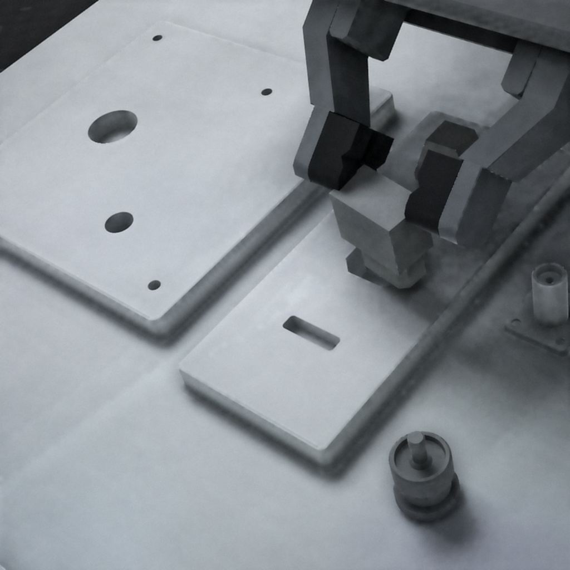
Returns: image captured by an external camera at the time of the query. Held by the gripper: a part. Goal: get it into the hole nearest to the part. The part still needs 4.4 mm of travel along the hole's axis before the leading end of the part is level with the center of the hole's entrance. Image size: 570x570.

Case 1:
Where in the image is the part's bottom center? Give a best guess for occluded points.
(392, 267)

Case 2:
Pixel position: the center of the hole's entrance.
(376, 266)

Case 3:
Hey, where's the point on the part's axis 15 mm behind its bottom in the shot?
(383, 228)

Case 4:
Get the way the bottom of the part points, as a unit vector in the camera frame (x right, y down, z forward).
[0.23, 0.63, 0.74]

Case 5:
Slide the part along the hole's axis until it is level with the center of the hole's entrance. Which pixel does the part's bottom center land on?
(395, 279)

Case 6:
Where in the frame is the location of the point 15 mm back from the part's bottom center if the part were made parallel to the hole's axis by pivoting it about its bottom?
(384, 225)

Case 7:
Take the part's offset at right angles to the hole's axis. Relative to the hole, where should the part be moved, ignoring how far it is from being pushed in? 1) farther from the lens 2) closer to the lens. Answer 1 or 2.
1

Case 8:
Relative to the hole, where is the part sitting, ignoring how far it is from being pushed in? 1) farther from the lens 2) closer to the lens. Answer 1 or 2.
2

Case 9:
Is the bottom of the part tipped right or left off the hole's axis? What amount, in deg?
1° right

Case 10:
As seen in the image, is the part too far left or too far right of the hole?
Too far right

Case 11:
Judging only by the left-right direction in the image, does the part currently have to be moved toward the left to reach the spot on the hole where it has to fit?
Yes

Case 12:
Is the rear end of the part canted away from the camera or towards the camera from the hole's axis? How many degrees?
3° towards

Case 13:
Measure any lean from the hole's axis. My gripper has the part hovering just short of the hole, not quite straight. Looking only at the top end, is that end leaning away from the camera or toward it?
Toward the camera.

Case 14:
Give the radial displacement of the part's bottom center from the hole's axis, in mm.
7.2
